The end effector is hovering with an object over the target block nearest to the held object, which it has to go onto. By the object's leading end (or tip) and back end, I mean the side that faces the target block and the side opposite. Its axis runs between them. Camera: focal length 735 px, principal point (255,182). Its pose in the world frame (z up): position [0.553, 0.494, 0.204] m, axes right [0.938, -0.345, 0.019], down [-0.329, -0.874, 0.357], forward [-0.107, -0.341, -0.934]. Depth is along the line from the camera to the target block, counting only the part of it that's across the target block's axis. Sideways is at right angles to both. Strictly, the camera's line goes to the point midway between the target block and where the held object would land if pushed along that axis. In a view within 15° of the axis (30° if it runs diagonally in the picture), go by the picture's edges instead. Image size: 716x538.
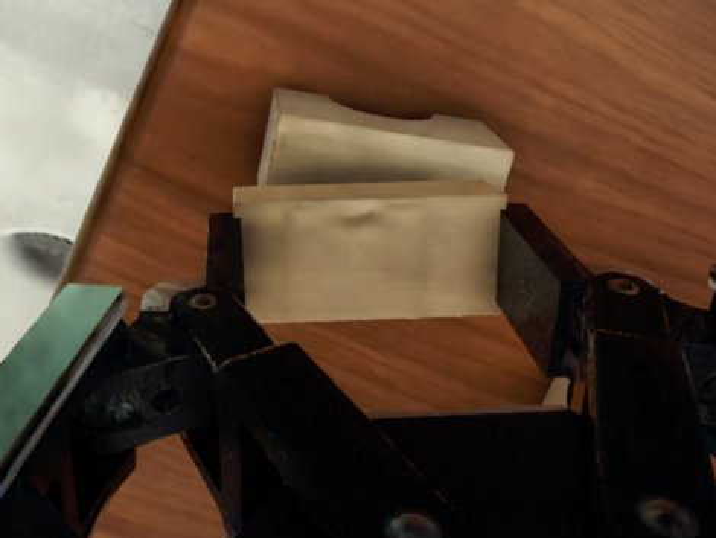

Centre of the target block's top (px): (386,185)
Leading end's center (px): (359,240)
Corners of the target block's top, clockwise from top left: (277,112), (518,151), (486,252), (258,218)
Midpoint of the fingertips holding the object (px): (362,238)
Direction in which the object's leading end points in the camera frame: [-0.03, -0.21, 0.98]
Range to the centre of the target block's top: 19.1 cm
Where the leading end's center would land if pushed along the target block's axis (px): (350,216)
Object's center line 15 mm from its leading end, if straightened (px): (369,269)
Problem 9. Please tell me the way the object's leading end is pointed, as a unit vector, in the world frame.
[-0.06, -0.14, -0.99]
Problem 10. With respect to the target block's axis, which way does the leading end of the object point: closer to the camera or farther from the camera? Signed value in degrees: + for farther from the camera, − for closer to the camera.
8
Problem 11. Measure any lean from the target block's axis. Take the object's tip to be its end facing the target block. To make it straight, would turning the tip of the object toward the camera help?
Yes
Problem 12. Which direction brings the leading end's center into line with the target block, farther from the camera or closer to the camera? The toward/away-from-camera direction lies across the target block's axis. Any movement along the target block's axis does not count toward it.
Closer
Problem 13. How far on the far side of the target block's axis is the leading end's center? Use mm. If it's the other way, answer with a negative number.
4.3
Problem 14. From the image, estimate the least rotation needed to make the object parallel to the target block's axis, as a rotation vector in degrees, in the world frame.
[8, -3, 0]
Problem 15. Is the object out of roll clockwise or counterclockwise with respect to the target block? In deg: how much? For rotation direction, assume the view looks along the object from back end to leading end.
Counterclockwise, 11°
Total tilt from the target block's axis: 9°
